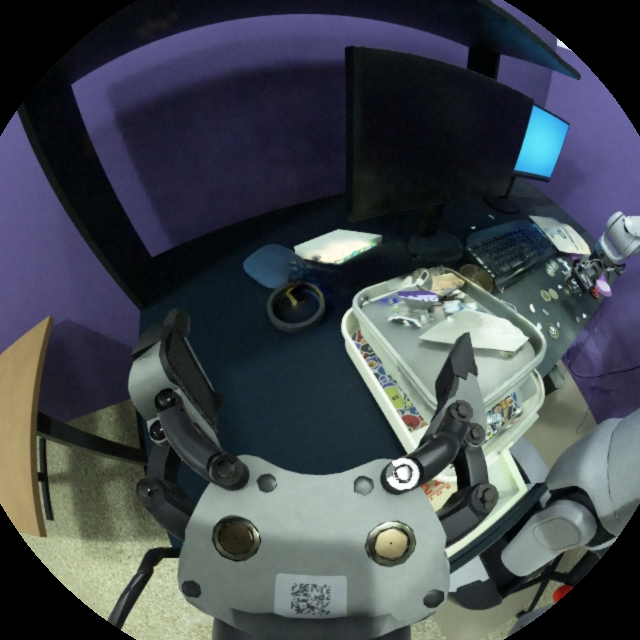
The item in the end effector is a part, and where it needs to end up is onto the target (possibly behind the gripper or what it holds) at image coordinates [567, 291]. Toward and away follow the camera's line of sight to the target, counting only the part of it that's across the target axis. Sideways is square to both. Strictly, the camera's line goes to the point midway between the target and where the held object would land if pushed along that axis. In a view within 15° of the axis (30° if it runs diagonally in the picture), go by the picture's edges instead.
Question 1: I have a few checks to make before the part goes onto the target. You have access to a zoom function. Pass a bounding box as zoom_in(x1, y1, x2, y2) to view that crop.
zoom_in(520, 240, 620, 340)
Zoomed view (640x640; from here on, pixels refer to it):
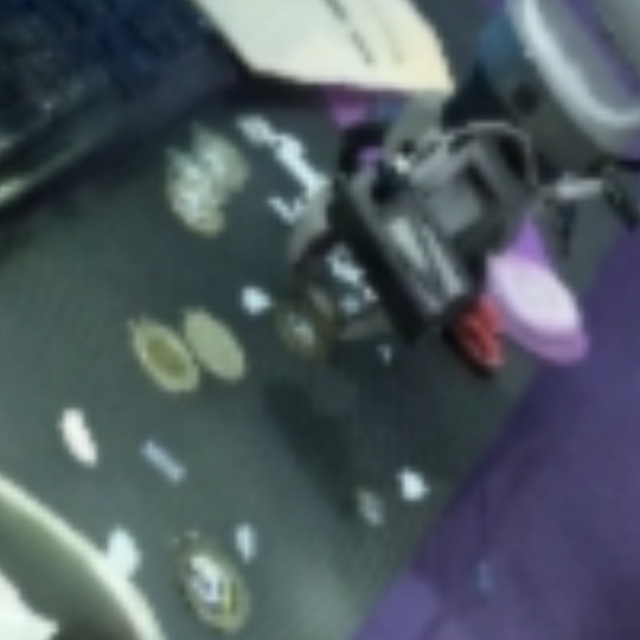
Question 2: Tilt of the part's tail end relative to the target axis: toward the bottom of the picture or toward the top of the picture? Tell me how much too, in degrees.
Down, 8°
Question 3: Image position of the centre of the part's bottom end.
(319, 302)
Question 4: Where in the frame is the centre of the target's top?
(304, 330)
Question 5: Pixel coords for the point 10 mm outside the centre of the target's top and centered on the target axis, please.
(315, 316)
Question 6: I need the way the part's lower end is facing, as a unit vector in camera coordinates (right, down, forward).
[0.01, 0.43, 0.90]
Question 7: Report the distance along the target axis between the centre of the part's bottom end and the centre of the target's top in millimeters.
Hard to tell from this far: about 0 to 53 mm. A closer look would help.
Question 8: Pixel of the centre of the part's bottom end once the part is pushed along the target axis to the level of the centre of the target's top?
(310, 312)
